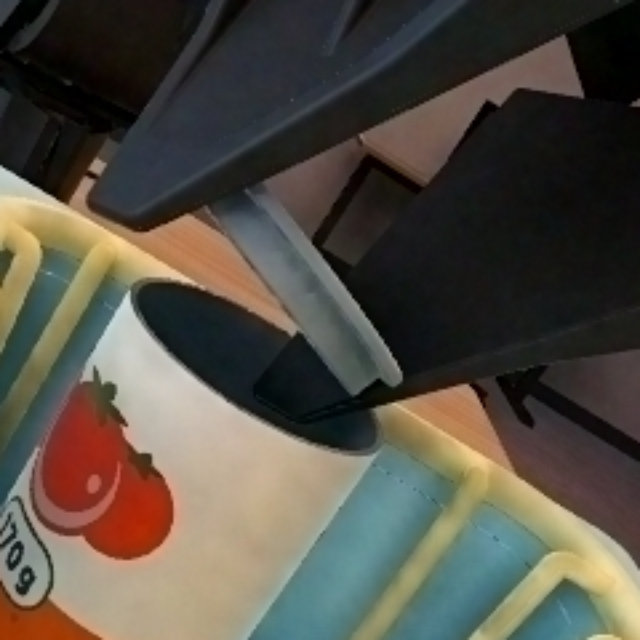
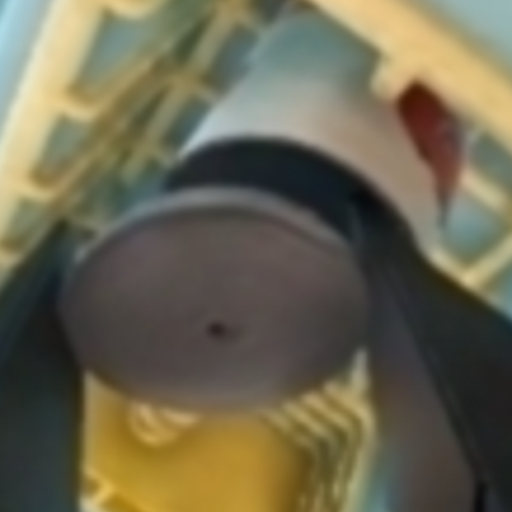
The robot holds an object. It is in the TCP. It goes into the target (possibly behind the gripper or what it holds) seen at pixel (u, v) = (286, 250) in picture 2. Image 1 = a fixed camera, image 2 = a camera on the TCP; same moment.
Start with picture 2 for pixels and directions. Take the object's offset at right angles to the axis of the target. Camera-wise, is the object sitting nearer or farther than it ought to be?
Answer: farther
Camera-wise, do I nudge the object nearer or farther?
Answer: nearer
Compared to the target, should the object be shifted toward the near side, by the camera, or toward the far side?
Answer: Toward the near side, 3 mm.
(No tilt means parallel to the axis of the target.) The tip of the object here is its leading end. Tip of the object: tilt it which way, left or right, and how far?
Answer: 23° to the right
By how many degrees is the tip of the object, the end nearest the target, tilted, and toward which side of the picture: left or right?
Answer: 23° to the left
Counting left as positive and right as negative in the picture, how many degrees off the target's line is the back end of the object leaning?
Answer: -23°
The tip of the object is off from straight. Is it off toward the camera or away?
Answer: away
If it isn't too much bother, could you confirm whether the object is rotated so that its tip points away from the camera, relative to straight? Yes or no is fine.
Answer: Yes
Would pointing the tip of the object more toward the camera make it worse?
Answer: No
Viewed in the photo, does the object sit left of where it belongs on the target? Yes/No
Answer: Yes
